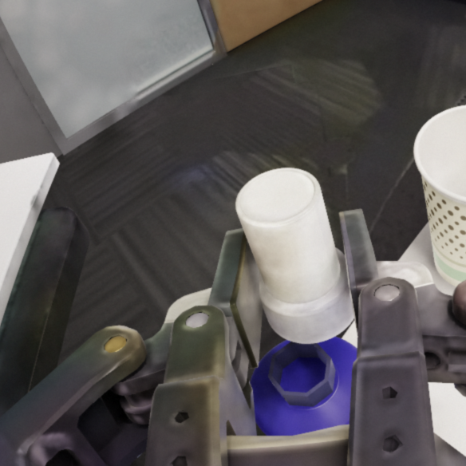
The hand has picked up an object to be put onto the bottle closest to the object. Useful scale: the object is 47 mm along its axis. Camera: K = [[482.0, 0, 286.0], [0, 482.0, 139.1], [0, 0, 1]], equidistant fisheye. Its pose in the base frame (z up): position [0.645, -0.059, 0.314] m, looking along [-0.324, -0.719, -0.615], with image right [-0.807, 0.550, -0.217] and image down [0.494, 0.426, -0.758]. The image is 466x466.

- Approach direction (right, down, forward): [0.22, 0.76, 0.62]

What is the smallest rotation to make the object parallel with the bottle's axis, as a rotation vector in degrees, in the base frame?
[-4, 3, 0]
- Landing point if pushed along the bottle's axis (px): [327, 347]
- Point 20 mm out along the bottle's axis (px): [287, 344]
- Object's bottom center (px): [312, 305]

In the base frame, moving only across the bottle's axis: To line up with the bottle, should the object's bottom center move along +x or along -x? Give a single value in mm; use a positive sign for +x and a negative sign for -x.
13
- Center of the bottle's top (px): [299, 367]

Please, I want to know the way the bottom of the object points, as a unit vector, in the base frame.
[0.05, 0.07, -1.00]
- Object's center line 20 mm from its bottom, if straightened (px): [299, 269]

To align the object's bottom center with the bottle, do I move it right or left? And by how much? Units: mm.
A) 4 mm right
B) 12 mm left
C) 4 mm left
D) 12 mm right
B

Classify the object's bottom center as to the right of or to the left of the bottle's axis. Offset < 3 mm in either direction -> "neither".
Right

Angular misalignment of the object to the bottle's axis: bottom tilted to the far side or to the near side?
Near side
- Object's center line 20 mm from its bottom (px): [299, 264]
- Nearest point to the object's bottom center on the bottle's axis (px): [279, 328]
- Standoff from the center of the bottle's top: 31 mm
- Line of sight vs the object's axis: 36.9°

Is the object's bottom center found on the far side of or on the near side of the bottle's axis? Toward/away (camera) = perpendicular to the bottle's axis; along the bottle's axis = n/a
Far side
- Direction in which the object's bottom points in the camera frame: [0.22, 0.81, 0.55]
